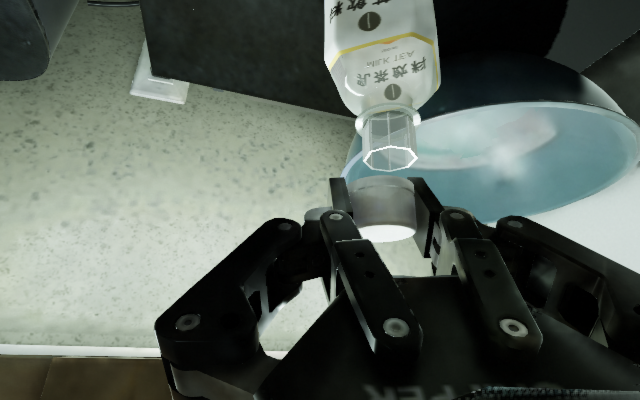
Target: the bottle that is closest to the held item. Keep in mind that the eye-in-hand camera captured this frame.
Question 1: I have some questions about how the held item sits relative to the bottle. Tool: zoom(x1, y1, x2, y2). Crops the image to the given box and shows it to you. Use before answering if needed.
zoom(270, 110, 440, 280)
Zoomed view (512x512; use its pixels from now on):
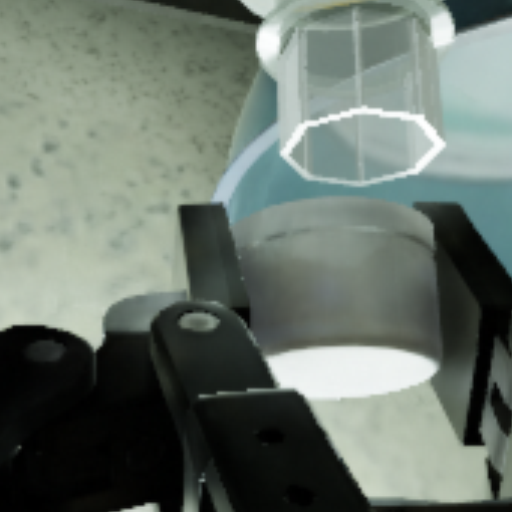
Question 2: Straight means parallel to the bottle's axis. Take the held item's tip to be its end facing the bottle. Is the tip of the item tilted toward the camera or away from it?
toward
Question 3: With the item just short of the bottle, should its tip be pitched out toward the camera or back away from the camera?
Back away from the camera
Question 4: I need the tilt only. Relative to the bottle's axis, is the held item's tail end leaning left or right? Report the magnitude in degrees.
1° right
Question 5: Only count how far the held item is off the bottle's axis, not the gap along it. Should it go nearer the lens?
No
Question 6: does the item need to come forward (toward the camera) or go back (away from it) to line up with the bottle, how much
back, 7.4 mm
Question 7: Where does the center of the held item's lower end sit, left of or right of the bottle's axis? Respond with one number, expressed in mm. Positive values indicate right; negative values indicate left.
-6.2
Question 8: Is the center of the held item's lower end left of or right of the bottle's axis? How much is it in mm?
6.2 mm left
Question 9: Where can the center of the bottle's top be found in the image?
(361, 150)
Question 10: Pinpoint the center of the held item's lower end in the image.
(326, 235)
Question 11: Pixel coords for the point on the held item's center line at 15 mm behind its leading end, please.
(332, 330)
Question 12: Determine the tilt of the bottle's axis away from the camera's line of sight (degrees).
61
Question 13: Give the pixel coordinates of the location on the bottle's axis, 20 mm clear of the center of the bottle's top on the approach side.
(367, 261)
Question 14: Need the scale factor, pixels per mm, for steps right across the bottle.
6.2
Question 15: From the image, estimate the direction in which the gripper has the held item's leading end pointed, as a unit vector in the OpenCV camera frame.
[-0.01, -0.95, 0.32]
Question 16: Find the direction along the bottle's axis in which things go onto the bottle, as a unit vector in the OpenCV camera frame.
[0.03, -0.92, 0.39]
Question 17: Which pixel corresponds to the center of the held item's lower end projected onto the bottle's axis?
(367, 252)
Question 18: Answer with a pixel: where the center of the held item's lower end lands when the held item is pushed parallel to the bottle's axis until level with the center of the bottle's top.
(321, 130)
